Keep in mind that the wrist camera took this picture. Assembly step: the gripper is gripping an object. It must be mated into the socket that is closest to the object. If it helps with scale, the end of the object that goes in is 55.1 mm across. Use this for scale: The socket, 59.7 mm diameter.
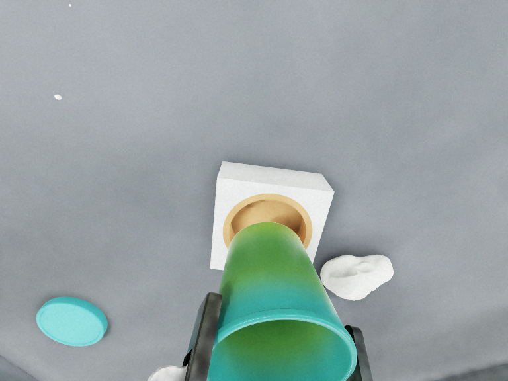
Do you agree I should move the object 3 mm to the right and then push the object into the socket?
Yes. It's already straight, so go ahead.
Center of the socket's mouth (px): (267, 233)
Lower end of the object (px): (265, 251)
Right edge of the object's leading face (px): (301, 248)
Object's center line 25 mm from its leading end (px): (268, 278)
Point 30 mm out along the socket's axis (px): (270, 260)
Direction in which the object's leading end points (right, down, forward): [-0.03, -0.43, 0.90]
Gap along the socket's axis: 19 mm
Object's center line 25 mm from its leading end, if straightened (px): (267, 278)
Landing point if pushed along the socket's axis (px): (264, 235)
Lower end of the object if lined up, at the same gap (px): (269, 249)
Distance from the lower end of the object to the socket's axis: 3 mm
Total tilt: 1 degree
